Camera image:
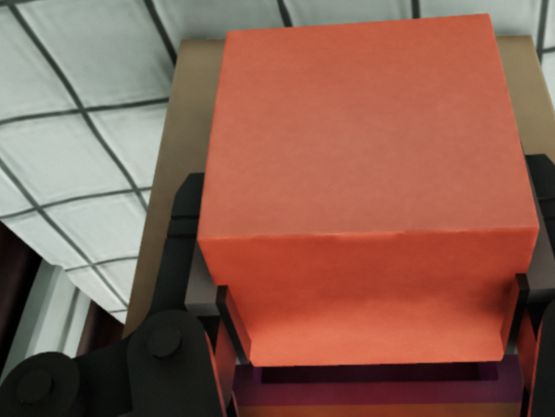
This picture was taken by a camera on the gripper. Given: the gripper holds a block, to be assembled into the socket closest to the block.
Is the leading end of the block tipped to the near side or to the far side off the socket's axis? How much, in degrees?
far side, 1°
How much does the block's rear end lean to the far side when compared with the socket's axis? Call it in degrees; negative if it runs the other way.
-1
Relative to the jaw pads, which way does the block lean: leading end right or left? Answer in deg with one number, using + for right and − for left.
0
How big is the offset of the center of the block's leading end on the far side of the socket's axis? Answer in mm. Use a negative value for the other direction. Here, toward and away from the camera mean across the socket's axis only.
+0.6
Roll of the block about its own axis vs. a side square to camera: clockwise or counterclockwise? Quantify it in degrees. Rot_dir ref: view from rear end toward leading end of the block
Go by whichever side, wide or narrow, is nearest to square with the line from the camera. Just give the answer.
clockwise, 2°
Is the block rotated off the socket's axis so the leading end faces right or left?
right
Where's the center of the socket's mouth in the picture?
(370,277)
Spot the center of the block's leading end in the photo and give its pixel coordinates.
(371,262)
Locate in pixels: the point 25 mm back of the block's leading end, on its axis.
(366,197)
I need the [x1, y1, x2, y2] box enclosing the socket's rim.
[252, 190, 500, 383]
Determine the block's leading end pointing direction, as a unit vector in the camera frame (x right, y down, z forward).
[0.09, 0.64, 0.77]
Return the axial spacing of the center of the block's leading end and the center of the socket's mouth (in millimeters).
5.8 mm
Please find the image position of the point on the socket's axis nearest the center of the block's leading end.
(371,264)
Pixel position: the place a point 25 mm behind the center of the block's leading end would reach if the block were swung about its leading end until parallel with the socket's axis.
(376,196)
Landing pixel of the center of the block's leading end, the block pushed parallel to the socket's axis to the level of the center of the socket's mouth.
(370,275)
